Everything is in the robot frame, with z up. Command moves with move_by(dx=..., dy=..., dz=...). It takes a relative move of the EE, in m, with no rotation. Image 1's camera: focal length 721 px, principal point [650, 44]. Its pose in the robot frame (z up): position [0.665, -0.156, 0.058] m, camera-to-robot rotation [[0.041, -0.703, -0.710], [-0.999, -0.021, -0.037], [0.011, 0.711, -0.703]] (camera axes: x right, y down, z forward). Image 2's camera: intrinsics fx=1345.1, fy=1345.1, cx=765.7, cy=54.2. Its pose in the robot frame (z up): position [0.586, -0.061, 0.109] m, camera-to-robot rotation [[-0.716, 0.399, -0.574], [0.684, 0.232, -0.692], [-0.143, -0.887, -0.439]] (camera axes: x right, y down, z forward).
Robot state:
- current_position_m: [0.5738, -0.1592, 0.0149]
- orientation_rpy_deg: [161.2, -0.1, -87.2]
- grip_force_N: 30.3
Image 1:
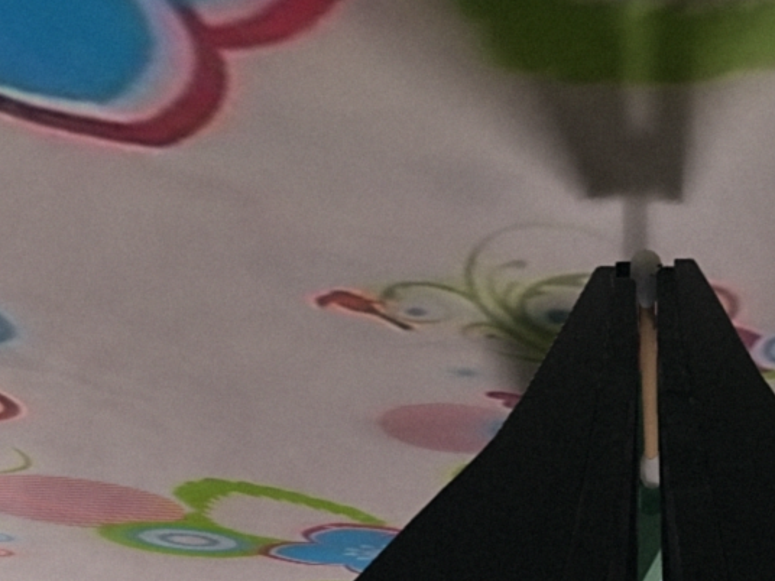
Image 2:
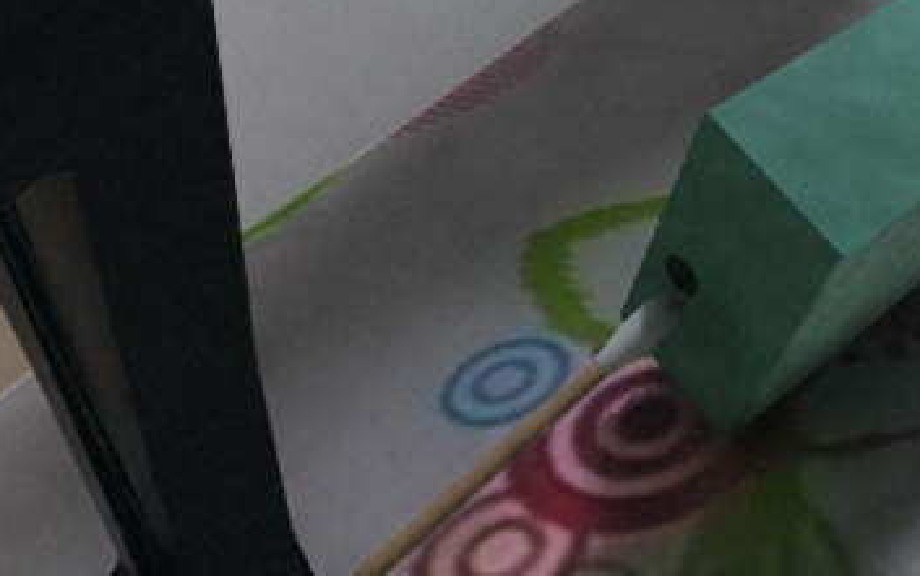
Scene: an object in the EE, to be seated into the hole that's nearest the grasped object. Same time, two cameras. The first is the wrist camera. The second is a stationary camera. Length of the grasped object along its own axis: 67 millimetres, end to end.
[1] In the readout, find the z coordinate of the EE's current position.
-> 0.0149
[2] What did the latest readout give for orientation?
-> [161.2, -0.1, -87.2]
